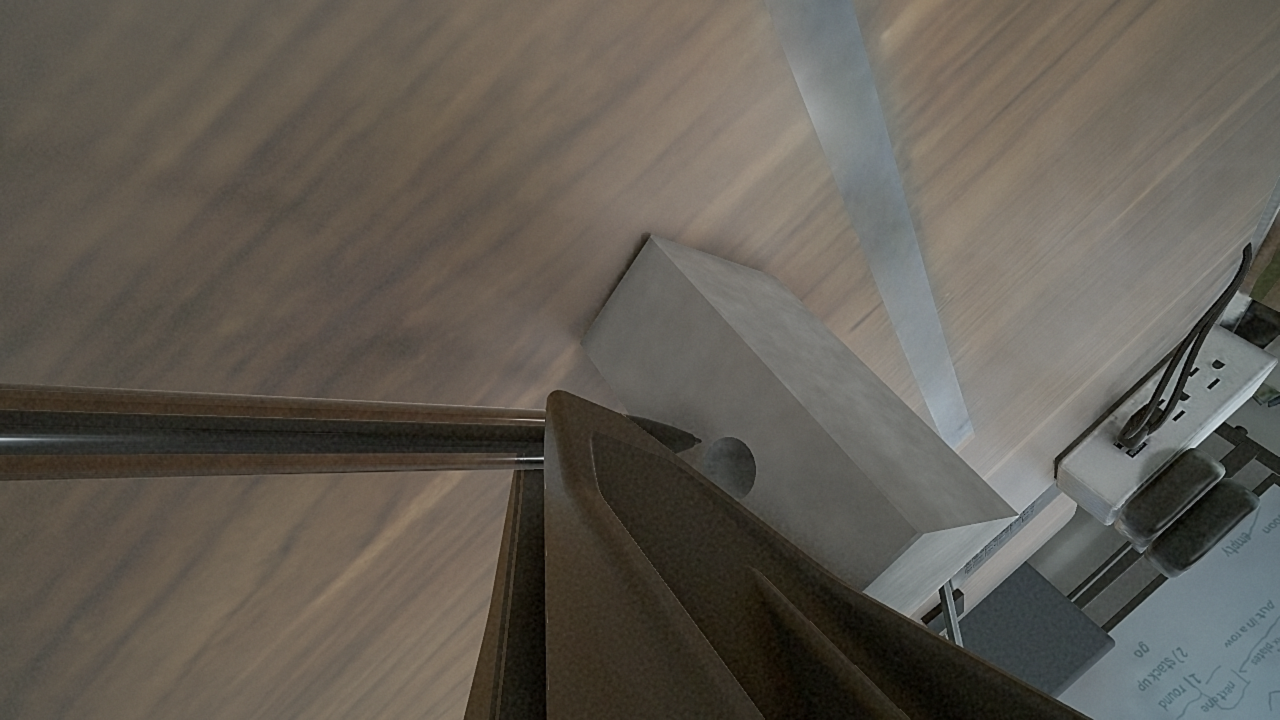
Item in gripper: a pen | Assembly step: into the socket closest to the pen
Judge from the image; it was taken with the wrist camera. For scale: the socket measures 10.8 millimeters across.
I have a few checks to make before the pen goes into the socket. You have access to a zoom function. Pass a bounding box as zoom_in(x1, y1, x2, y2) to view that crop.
zoom_in(590, 380, 800, 590)
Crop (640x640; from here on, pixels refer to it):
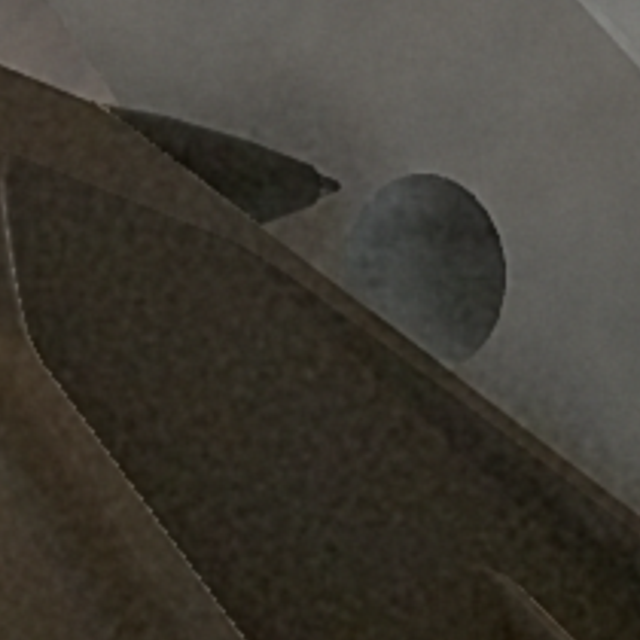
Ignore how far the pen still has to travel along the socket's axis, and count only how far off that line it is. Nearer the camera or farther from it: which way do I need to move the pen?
Nearer the camera.
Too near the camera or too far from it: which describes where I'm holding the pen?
Too far from it.
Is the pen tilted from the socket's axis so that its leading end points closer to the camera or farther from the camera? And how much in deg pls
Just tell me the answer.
Closer, 1°
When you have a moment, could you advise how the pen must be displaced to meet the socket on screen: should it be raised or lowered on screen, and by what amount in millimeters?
Lowered, 4.7 mm
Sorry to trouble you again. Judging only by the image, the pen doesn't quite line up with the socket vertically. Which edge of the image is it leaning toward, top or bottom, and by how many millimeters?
Top, 4.7 mm
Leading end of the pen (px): (336, 186)
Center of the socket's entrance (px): (423, 272)
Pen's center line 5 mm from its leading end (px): (278, 185)
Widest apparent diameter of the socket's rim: 201 px
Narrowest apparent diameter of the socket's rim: 161 px
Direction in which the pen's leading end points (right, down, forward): [0.70, 0.09, 0.71]
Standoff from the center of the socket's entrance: 0.8 mm
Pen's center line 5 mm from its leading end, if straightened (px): (279, 184)
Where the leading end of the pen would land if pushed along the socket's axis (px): (344, 186)
